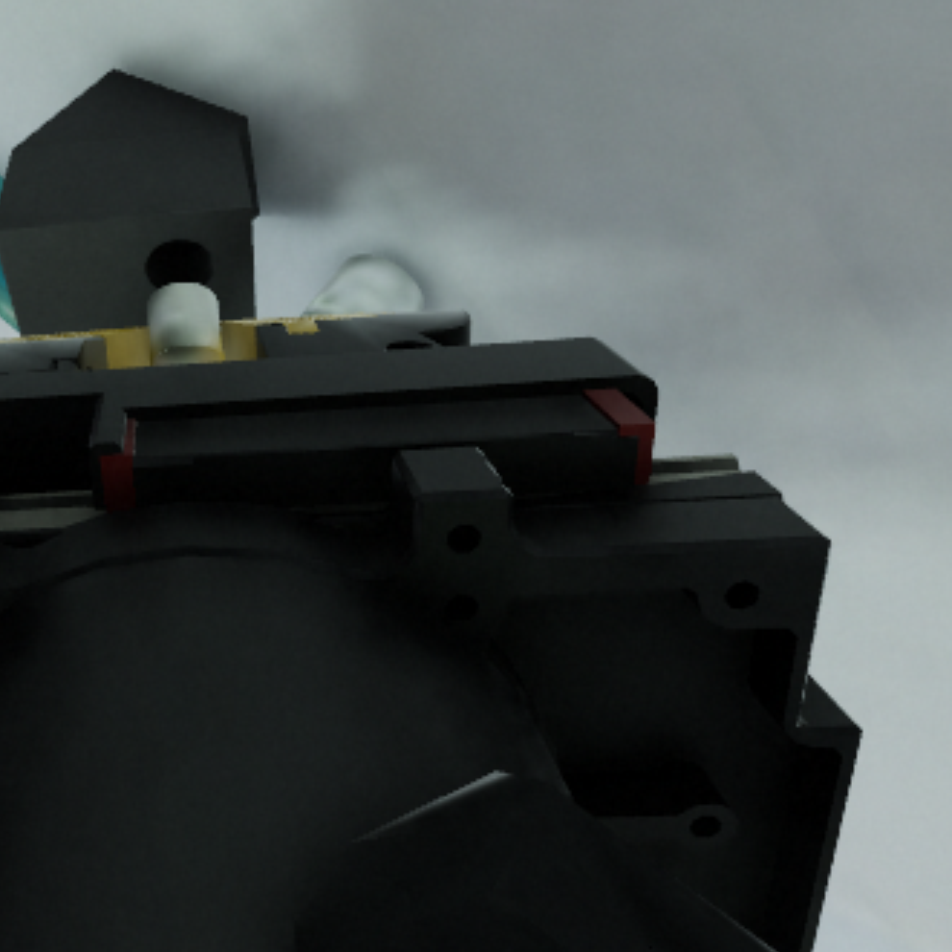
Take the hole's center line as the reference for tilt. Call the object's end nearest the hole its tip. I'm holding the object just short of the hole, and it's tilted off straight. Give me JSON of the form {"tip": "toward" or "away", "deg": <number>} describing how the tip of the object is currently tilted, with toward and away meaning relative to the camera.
{"tip": "toward", "deg": 14}
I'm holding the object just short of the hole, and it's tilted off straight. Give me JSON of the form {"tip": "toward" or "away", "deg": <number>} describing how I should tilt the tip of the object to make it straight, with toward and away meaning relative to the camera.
{"tip": "away", "deg": 14}
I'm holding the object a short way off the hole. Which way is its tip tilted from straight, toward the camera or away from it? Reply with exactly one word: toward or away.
toward
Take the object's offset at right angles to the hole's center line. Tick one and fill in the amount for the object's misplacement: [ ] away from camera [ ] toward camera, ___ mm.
Toward camera, 1.6 mm
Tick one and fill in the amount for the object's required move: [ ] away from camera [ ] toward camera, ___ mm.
Away from camera, 1.6 mm
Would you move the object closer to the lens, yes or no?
No
